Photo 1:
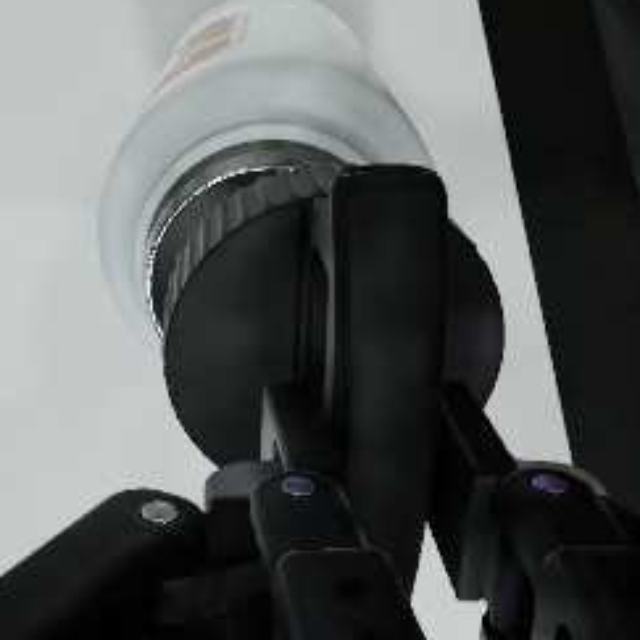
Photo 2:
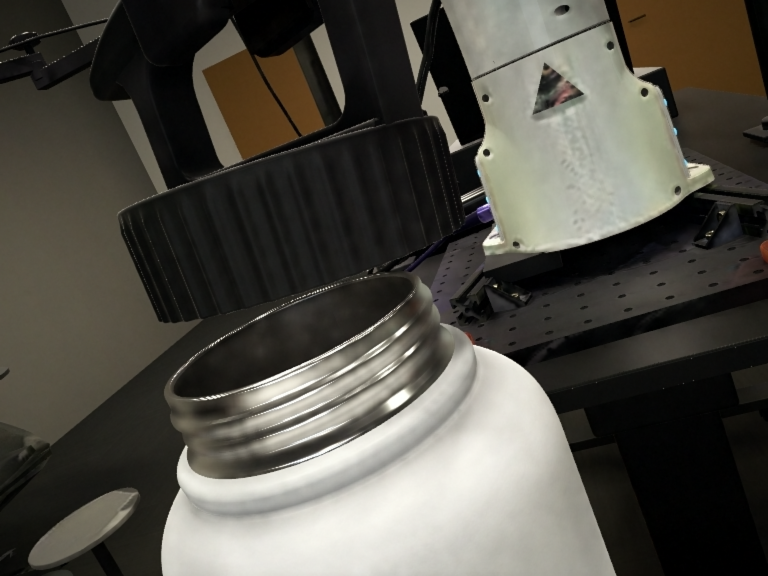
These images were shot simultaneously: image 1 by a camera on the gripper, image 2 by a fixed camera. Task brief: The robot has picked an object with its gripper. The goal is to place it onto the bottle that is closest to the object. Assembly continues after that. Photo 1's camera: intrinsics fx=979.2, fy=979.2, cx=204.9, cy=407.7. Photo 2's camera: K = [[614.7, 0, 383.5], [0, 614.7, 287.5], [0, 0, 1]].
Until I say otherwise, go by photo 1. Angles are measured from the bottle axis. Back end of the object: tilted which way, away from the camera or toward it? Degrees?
Away from the camera, 2°

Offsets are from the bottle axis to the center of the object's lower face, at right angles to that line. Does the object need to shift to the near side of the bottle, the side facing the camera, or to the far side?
near

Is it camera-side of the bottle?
No.

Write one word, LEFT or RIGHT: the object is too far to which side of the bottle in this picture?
RIGHT

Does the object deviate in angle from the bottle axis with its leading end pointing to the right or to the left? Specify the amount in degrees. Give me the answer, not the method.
left, 6 deg

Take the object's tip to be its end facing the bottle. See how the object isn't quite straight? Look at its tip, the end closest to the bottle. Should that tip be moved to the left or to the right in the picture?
Right
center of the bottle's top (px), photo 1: [270, 289]
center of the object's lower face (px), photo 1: [319, 315]
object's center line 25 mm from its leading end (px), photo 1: [337, 366]
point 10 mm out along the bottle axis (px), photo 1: [270, 305]
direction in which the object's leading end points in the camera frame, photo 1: [-0.04, -0.49, 0.87]
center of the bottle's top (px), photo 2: [292, 327]
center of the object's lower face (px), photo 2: [314, 265]
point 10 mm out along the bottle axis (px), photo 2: [272, 284]
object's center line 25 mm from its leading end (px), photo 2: [277, 153]
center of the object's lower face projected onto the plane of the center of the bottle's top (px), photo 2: [331, 303]
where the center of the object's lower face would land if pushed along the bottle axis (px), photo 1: [317, 300]

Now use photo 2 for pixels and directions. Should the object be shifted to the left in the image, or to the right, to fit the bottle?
It should be shifted to the left.

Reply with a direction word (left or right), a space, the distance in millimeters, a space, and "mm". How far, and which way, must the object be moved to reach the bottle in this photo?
left 9.7 mm

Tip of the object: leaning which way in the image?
Left

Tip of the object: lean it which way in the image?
Right
